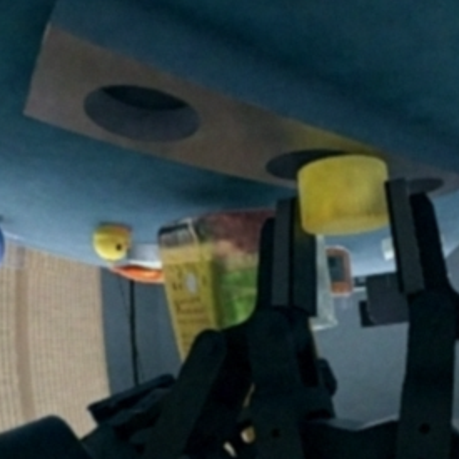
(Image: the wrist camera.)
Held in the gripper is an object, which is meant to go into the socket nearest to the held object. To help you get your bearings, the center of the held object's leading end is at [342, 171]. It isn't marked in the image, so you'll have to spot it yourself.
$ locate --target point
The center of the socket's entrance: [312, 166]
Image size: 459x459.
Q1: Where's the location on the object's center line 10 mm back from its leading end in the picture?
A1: [345, 199]

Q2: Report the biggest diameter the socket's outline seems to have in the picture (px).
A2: 94

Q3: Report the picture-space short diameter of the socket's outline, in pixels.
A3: 31

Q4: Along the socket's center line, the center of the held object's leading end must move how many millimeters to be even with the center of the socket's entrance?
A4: 1 mm

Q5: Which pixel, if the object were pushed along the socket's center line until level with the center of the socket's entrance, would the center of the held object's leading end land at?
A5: [341, 167]

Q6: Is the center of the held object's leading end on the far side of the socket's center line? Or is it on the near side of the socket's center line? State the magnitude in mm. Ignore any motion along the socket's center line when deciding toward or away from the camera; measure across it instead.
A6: 3 mm to the far side
